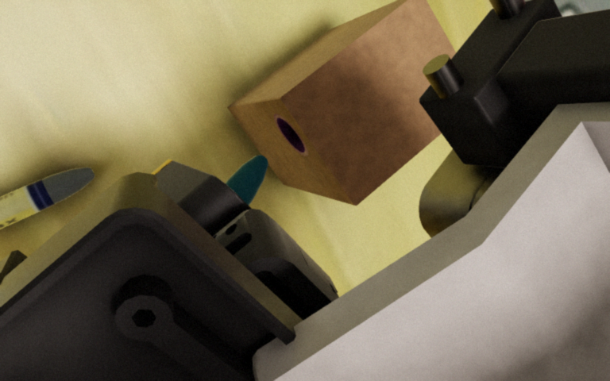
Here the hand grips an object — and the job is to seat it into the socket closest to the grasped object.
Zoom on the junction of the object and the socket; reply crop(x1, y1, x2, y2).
crop(200, 90, 330, 220)
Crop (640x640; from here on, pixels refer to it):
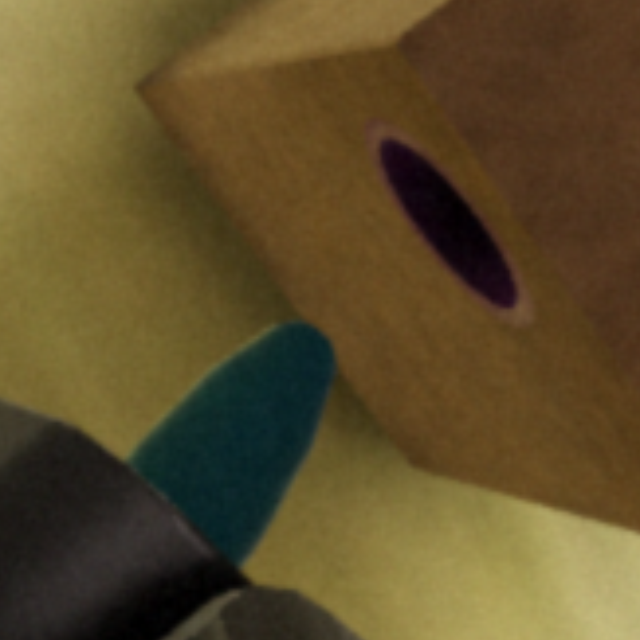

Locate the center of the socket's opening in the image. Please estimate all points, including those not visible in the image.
(447, 224)

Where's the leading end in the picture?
(312, 337)

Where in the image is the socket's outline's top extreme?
(381, 140)

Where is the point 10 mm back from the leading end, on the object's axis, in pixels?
(226, 454)

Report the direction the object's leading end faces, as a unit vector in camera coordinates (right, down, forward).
[0.52, -0.77, 0.38]

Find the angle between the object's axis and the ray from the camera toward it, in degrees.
67

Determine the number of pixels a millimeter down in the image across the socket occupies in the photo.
15.3

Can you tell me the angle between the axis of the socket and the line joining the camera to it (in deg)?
75

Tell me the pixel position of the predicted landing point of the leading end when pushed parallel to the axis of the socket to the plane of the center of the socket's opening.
(451, 228)

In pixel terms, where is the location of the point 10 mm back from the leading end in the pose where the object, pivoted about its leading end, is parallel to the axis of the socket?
(192, 431)

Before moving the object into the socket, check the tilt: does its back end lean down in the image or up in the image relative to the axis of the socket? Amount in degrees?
14° down

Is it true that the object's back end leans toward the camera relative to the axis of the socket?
Yes

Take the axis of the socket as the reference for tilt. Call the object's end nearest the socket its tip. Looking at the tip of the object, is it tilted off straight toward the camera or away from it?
Away
